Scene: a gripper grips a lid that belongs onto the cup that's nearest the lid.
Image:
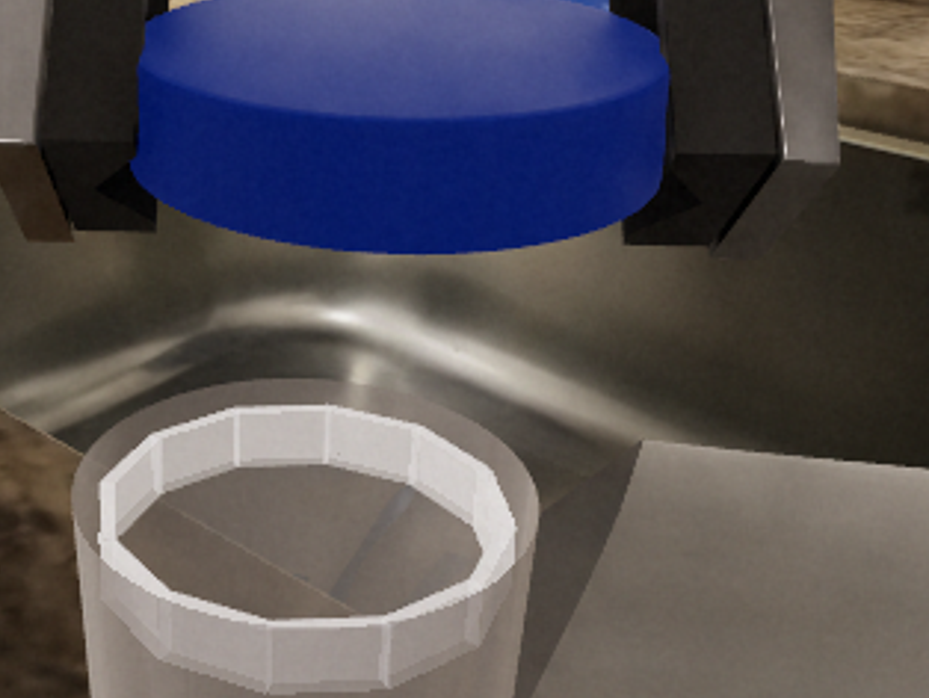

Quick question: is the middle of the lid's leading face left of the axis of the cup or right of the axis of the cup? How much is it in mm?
6.9 mm right
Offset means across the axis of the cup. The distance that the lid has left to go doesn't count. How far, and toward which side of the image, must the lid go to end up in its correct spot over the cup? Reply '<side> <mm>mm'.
left 6.9mm
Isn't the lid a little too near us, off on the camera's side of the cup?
No
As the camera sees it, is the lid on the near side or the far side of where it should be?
the far side
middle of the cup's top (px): (302, 503)
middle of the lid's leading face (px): (389, 152)
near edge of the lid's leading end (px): (394, 254)
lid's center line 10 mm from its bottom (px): (394, 41)
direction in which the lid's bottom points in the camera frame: [0.01, 0.92, 0.39]
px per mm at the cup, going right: 10.5
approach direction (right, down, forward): [0.01, 0.92, 0.38]
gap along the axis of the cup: 34.4 mm
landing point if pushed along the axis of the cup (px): (375, 491)
